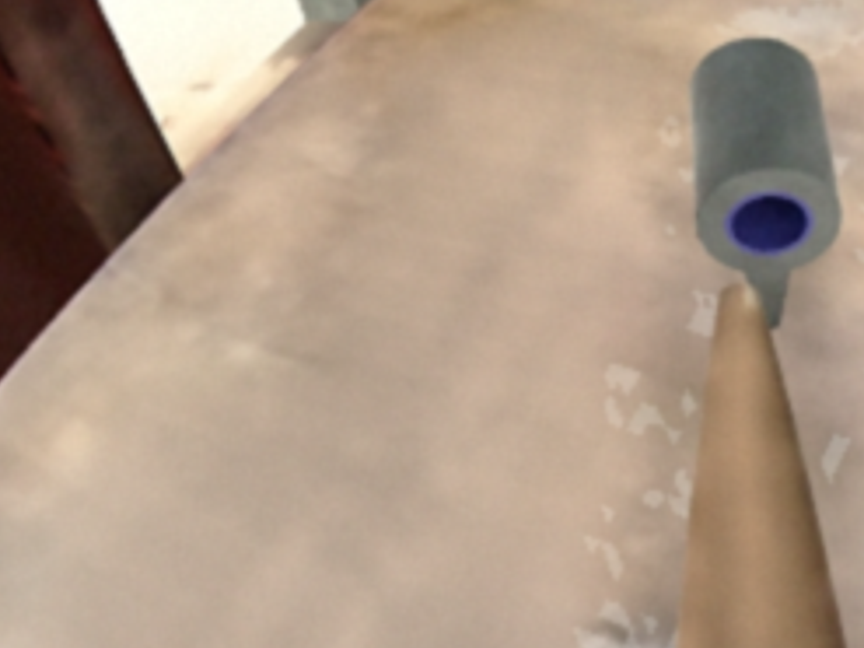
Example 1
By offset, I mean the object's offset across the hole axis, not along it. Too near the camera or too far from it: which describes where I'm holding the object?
Too near the camera.
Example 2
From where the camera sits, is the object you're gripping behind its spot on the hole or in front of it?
In front
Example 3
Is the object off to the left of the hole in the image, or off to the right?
It's off to the left.
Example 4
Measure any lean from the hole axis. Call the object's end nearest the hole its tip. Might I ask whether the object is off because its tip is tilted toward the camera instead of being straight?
No
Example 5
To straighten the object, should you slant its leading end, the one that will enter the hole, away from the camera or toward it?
toward
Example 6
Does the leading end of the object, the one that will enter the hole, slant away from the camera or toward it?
away
